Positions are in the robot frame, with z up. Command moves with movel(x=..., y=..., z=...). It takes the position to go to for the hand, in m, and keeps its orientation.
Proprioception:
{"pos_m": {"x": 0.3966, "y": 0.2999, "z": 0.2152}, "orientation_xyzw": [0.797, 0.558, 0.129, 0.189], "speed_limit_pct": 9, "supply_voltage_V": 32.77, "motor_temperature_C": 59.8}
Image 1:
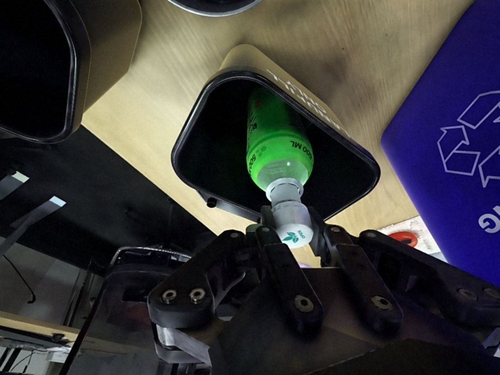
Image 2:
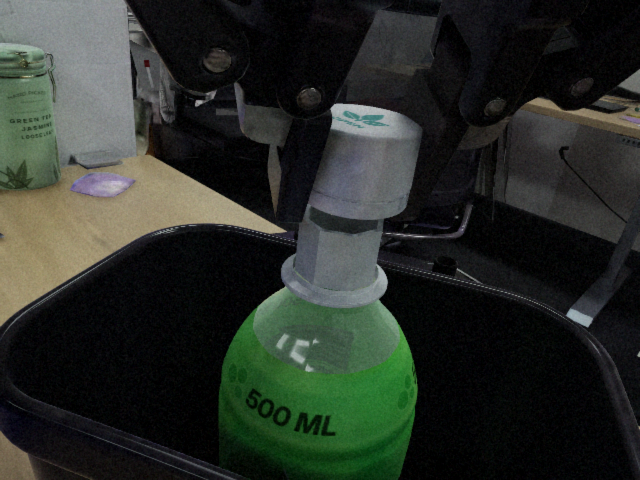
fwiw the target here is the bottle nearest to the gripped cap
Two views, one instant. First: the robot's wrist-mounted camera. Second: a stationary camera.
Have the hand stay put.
movel(x=0.3966, y=0.2999, z=0.2152)
